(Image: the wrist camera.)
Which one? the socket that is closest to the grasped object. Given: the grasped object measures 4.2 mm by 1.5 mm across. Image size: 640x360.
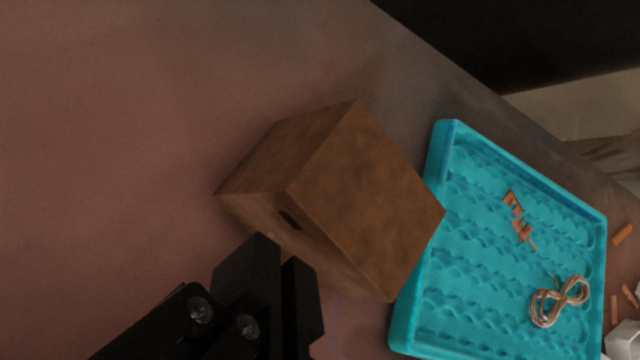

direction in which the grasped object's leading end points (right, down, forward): [0.44, -0.80, 0.41]
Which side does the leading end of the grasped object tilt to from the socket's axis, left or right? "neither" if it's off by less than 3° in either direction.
left
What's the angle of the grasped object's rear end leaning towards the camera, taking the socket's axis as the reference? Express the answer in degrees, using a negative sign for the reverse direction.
-1
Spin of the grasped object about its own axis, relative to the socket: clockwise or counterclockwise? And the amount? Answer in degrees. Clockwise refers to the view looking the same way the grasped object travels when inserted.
counterclockwise, 10°
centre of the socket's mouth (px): (290, 220)
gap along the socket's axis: 6.3 mm
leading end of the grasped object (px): (277, 236)
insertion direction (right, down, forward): [0.55, -0.72, 0.43]
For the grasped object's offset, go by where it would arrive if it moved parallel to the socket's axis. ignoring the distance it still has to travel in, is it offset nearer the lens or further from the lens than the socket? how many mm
nearer the lens, 3.1 mm
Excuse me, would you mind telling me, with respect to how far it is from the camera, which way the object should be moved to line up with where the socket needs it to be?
Farther from the camera
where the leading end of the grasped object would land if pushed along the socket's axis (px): (291, 216)
